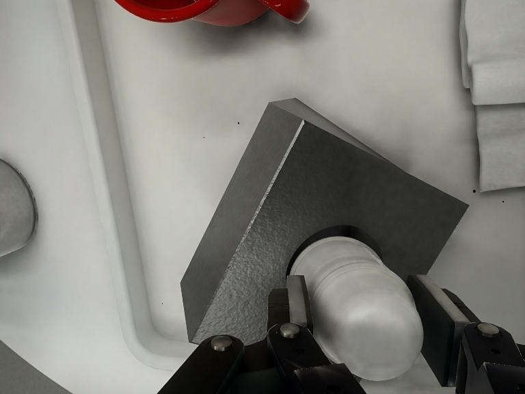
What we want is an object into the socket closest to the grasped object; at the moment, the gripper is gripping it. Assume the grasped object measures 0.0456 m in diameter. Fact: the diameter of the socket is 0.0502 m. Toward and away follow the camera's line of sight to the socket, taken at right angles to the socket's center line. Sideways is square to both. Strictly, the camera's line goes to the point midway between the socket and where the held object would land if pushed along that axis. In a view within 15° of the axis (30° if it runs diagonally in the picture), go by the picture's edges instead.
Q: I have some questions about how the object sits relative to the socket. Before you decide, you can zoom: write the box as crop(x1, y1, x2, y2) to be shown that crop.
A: crop(180, 94, 480, 394)
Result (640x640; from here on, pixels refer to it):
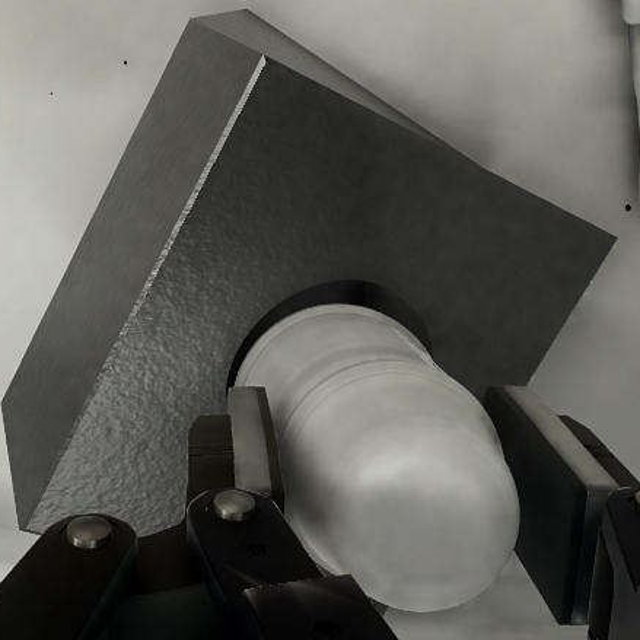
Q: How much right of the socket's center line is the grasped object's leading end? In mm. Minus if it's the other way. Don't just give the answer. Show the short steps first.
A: Leading end at [336, 408], socket at [331, 382]
Gap along the axis ≈ 9.0 mm
Pushed straight in, it lands at [320, 387]
Its miss has a component of 12.0 px left
Scale that way ≈ 4.43 px/mm
Offset = 12.0 / 4.43 = 2.7 mm
=> -2.7
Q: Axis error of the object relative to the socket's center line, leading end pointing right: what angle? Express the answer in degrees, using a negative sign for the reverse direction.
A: 0
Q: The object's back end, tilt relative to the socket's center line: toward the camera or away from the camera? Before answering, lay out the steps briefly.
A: If it were straight, the object would be seen about 39° from end-on
It's seen about 16° from end-on
Its back end leans 39 - 16 = 23° toward the camera, so its leading end points away from the camera
=> toward
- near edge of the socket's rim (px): [272, 308]
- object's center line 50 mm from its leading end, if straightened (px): [458, 562]
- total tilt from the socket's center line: 24°
